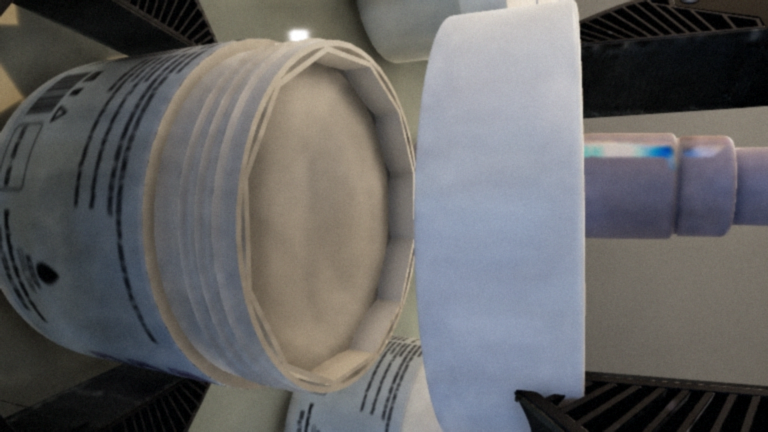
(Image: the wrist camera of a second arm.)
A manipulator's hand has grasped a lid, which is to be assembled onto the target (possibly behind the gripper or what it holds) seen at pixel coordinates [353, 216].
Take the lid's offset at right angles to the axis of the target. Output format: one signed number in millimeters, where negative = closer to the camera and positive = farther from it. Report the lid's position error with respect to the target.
1.4
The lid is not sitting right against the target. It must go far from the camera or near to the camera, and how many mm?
Near to the camera, by 1.4 mm.
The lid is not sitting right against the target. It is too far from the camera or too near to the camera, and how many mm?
Too far from the camera, by 1.4 mm.
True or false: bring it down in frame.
False
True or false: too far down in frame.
True
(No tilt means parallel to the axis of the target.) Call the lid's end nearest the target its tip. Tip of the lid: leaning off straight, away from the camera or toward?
Toward
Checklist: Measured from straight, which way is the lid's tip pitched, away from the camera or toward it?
The tip is pitched 7° toward the camera.
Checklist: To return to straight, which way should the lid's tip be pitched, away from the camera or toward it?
The tip should be pitched 7° away from the camera.
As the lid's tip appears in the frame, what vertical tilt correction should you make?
Tip tilted up
